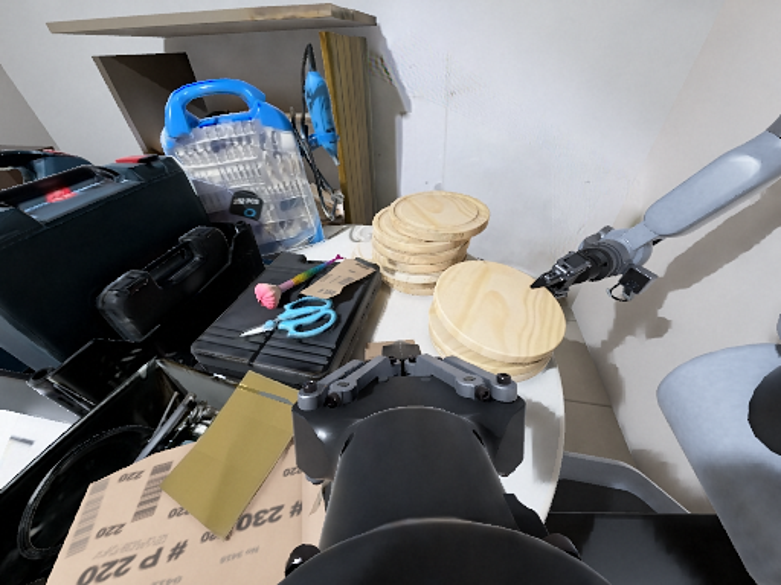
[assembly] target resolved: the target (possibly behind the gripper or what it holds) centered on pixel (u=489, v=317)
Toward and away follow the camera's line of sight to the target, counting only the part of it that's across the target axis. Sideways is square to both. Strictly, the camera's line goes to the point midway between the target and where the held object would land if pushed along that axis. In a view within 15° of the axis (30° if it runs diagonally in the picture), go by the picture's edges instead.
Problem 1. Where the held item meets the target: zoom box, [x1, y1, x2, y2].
[350, 190, 610, 450]
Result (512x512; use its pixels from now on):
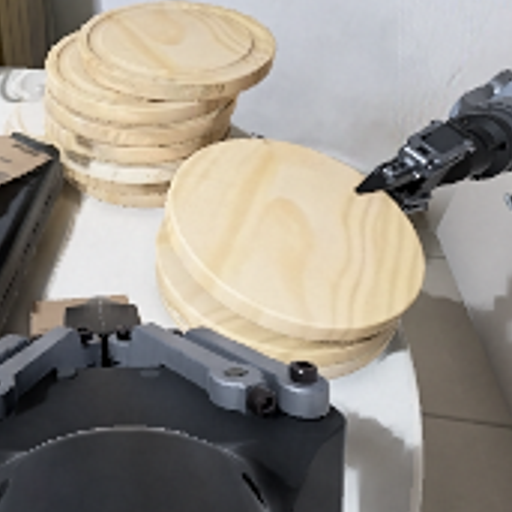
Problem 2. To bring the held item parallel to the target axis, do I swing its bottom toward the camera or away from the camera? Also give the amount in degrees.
1° toward
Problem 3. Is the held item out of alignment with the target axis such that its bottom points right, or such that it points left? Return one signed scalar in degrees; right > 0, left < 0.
-9
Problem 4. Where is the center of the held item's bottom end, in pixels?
[286, 233]
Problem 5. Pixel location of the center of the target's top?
[276, 250]
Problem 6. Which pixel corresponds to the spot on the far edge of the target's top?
[294, 182]
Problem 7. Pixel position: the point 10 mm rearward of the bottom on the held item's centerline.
[290, 225]
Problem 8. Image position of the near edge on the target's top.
[251, 342]
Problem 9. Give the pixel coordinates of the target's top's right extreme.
[407, 286]
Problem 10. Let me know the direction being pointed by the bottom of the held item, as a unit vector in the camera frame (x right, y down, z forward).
[-0.11, 0.70, 0.70]
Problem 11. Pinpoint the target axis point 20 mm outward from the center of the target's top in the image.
[280, 233]
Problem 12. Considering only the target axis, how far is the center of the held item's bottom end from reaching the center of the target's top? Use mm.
Unclear from this far: about 11 to 63 mm. A closer look would help.
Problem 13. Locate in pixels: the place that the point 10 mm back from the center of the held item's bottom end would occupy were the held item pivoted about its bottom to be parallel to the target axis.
[288, 224]
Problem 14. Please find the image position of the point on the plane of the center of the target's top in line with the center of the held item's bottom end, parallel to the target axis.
[281, 250]
